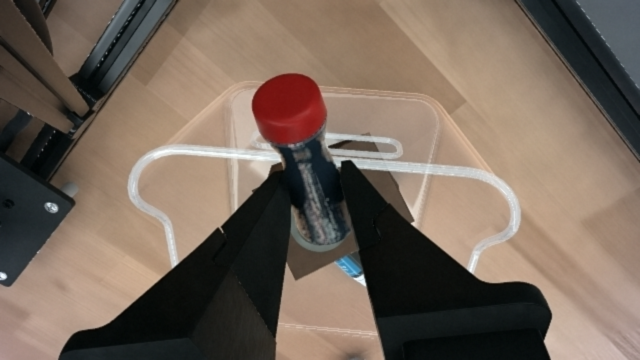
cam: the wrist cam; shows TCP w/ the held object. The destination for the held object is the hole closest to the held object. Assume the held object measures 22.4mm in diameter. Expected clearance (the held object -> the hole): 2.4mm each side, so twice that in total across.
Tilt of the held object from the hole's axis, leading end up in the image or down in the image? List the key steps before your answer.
Leading end at (326,218)
50 mm back along its center line: (296,129)
If it were straight, that would be at (324,221)
The difference has a component of 94.1 px up in the image
At about 3.79 px/mm, that's 94.1 / 3.79 = 24.8 mm
Its rear end leans asin(24.8 / 50) = 30° that way, so its leading end points down in the image
So: Down
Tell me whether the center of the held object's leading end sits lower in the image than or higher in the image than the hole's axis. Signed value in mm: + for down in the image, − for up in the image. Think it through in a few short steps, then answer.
Leading end at (326,218), hole at (319,220)
Gap along the axis ≈ 75.5 mm
Pushed straight in, it lands at (328,215)
Its miss has a component of 4.4 px up in the image
Scale that way ≈ 1.85 px/mm
Offset = 4.4 / 1.85 = 2.4 mm
So: -2.4
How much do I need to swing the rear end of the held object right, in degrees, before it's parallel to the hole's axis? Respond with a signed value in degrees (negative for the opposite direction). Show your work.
Leading end at (326,218)
50 mm back along its center line: (296,129)
If it were straight, that would be at (324,221)
The difference has a component of 30.3 px left
At about 3.81 px/mm, that's 30.3 / 3.81 = 8.0 mm
Its rear end leans asin(8.0 / 50) = 9° that way, so its leading end points right
So: 9
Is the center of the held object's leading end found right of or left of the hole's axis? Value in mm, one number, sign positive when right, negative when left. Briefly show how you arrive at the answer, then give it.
Leading end at (326,218), hole at (319,220)
Gap along the axis ≈ 75.5 mm
Pushed straight in, it lands at (328,215)
Its miss has a component of 8.6 px right
Scale that way ≈ 1.84 px/mm
Offset = 8.6 / 1.84 = 4.7 mm
So: 4.7
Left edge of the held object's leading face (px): (297,220)
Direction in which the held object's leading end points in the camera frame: [0.18, 0.56, 0.81]
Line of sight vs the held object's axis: 31°
